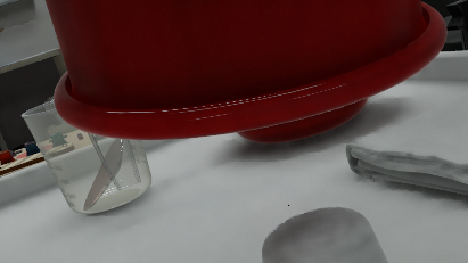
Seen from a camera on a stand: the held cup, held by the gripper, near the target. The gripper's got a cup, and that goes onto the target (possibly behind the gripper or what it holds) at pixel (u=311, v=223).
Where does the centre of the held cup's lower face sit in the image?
(249, 65)
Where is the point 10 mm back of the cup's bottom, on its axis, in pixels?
(241, 24)
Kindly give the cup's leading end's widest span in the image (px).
390
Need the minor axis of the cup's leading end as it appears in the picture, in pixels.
110
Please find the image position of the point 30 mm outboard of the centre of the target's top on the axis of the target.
(278, 108)
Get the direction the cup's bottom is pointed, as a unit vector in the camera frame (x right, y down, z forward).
[0.17, 0.87, 0.46]
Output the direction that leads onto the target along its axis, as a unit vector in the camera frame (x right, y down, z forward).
[0.27, 0.91, 0.32]
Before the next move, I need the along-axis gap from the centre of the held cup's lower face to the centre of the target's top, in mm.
40.5
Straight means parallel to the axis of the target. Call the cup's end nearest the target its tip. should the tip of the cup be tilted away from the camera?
no
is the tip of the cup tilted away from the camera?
yes
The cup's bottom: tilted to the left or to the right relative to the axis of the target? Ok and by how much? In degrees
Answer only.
5° left
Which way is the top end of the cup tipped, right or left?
It's tipped right.
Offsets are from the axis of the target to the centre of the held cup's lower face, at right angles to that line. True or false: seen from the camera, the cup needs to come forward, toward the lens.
True
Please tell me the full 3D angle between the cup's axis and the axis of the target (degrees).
10
